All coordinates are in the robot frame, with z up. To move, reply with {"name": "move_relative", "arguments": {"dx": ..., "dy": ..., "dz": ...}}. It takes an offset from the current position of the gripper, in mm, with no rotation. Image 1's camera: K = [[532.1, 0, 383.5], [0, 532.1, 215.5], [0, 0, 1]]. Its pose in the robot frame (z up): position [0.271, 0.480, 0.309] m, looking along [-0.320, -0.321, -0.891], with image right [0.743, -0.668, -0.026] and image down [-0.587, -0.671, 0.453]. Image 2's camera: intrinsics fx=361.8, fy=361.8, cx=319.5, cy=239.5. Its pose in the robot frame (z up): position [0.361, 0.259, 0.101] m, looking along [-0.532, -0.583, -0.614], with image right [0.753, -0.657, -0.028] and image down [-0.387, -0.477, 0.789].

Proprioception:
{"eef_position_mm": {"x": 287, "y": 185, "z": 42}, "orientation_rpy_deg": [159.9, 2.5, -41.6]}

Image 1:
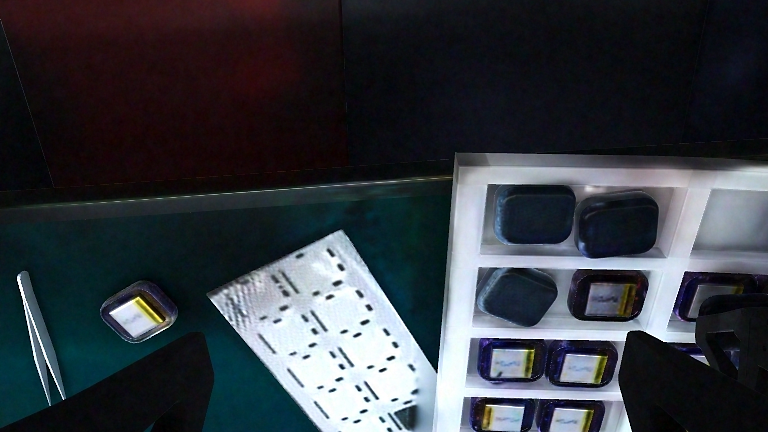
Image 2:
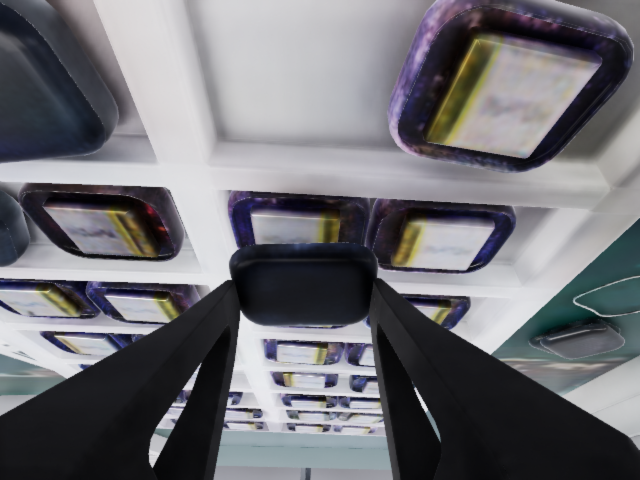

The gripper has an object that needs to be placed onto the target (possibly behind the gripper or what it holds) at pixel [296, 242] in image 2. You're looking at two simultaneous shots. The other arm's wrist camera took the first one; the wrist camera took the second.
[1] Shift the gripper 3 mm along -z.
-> {"name": "move_relative", "arguments": {"dx": 0, "dy": 0, "dz": -3}}
